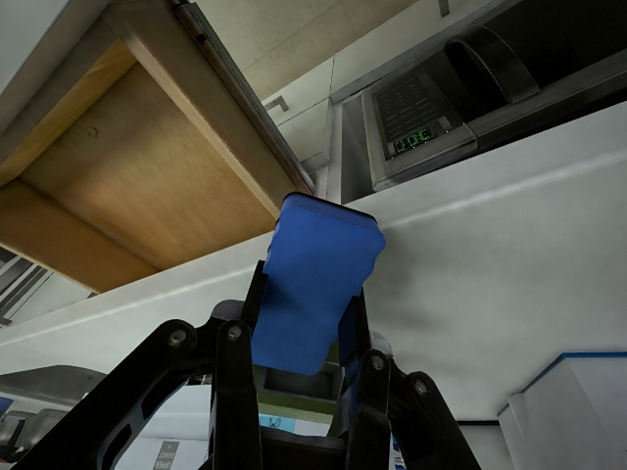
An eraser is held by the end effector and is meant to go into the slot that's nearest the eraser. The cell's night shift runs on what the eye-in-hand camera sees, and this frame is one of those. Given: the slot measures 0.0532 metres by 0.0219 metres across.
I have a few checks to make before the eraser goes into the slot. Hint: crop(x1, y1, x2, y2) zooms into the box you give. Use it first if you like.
crop(150, 150, 430, 430)
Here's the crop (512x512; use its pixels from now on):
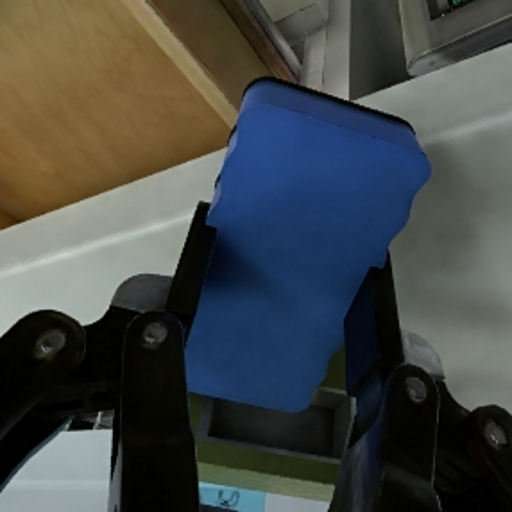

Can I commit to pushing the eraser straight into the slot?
No. Tilt the eraser's rear end 3° left and 20° toward the bottom of the picture, pivoting on its leading end. Shift the eraser 2.03 cm right and 0.97 cm toward the bottom of the picture. Then slide it straight in.

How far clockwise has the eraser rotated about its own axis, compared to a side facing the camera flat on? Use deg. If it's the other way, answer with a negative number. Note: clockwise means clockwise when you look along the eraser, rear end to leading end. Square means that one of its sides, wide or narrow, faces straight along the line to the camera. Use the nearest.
-13

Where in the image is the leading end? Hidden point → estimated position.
(235, 374)

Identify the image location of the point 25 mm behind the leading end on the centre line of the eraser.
(255, 326)

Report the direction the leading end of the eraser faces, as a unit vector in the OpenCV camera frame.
[-0.32, 0.85, 0.42]

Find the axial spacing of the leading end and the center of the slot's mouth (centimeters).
0.77

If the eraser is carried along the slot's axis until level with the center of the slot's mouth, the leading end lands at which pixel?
(231, 381)
